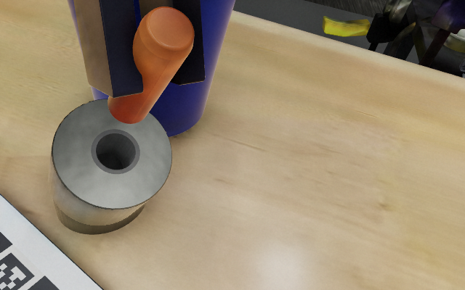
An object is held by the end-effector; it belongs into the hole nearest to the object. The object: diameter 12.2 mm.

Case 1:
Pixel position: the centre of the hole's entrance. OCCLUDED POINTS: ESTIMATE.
(116, 151)
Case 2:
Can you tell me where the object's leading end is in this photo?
(128, 105)
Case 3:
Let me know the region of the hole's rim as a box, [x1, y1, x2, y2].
[95, 133, 135, 169]
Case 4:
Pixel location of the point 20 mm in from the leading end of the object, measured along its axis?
(144, 75)
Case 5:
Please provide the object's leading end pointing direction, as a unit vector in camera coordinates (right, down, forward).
[-0.44, 0.31, 0.84]
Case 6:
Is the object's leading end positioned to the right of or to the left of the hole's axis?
Left
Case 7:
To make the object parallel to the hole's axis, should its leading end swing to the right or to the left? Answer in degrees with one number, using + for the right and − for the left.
0.7
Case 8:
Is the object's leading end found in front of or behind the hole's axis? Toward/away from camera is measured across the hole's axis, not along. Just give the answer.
Behind
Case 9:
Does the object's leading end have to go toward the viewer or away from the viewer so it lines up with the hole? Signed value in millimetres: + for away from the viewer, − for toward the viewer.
-3.3
